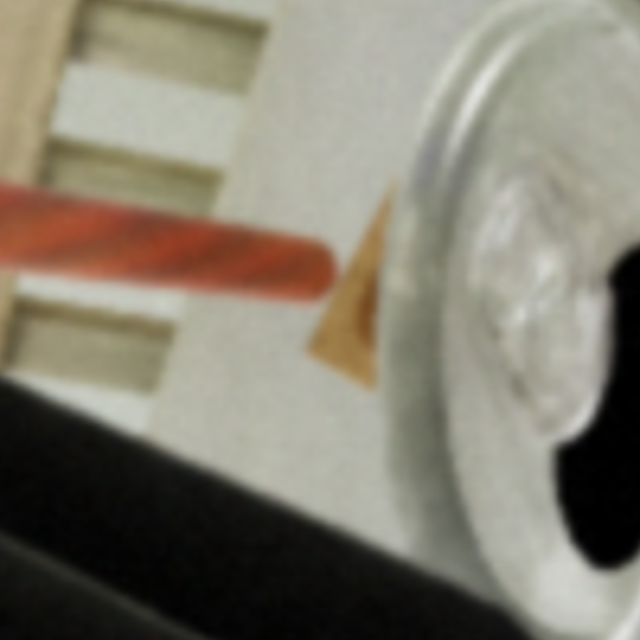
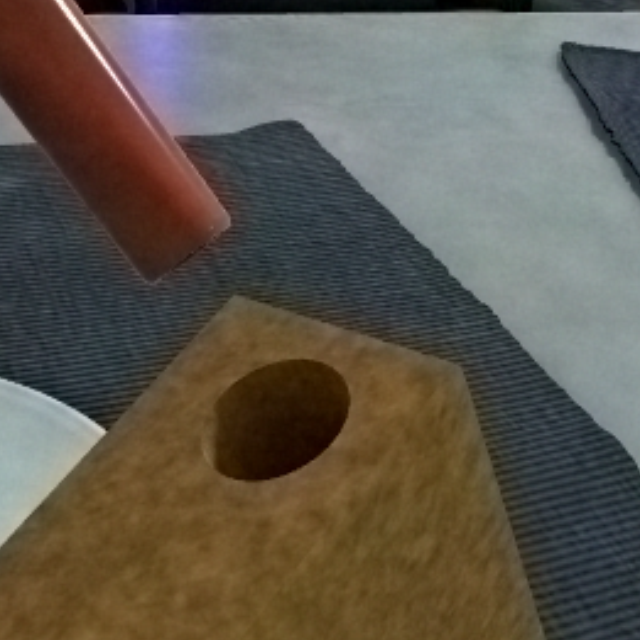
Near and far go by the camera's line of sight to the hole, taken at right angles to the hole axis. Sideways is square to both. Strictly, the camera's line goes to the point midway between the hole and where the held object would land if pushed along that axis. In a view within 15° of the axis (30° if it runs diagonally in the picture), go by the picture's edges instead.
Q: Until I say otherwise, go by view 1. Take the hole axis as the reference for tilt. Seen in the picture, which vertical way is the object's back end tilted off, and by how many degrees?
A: Down, 7°

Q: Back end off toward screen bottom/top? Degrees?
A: Toward screen bottom, 7°

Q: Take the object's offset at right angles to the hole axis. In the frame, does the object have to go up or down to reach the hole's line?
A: It has to go up in the frame.

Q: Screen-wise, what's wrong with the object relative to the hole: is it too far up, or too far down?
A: It's too far down on the screen.

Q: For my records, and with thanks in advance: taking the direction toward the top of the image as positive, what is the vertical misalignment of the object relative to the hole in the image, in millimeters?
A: -2 mm

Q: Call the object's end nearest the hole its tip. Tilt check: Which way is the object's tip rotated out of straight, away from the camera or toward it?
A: The tip is rotated 33° away from the camera.

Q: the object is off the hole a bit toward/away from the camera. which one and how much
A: toward, 2 mm
